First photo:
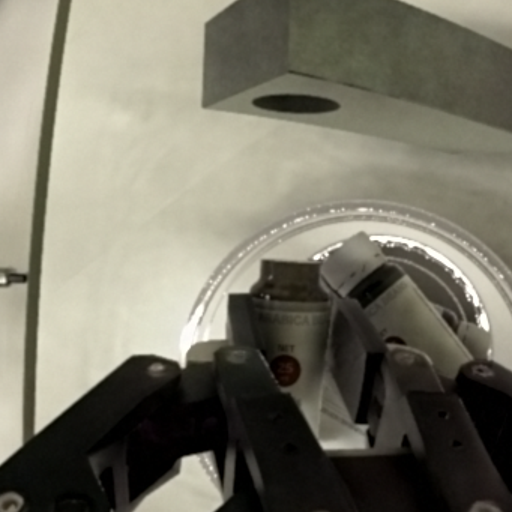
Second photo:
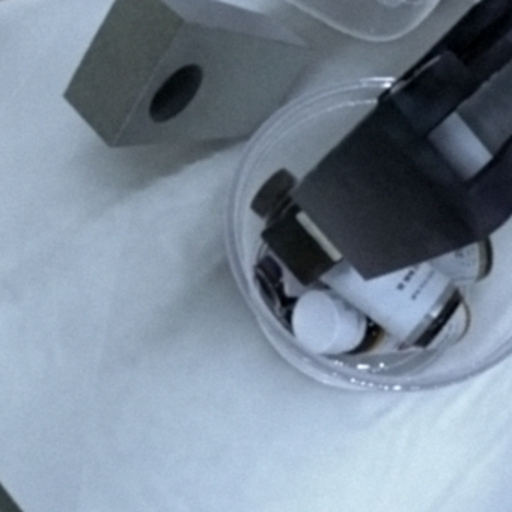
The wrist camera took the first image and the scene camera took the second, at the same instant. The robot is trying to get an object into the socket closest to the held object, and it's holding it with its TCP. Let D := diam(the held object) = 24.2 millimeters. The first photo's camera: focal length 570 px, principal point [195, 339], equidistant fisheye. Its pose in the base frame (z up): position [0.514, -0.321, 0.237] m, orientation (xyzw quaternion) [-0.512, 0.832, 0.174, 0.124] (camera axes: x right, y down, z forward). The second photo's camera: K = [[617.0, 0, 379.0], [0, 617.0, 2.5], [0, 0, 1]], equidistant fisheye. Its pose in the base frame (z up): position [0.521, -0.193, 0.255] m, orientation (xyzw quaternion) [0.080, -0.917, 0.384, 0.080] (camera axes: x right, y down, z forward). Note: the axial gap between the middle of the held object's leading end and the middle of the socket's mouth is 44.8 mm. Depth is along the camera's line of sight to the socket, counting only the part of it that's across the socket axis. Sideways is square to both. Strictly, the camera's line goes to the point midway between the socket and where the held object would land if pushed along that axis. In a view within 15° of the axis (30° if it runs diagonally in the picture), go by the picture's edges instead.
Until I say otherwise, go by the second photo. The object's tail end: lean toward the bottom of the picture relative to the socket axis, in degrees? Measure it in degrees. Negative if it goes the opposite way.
0

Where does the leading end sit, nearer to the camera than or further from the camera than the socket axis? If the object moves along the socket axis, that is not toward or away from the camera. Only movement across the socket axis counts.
Further

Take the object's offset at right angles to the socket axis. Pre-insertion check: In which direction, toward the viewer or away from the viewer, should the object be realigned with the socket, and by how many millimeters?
Toward the viewer, 6 mm

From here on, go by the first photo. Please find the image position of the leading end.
[291, 260]

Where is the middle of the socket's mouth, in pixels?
[296, 104]

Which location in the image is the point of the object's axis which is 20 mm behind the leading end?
[287, 327]

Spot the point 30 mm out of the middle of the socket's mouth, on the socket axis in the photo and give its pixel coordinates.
[292, 208]

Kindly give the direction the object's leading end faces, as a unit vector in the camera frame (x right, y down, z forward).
[0.04, -0.98, -0.19]

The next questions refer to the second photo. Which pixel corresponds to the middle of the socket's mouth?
[176, 93]

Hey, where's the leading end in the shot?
[268, 189]

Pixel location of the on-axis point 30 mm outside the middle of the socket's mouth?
[238, 148]

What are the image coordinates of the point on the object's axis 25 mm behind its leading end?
[328, 237]

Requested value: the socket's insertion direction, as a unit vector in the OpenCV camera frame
[-0.79, -0.54, 0.30]

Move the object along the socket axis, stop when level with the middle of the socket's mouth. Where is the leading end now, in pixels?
[174, 107]

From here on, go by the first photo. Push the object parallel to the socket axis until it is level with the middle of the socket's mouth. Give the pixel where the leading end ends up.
[297, 109]
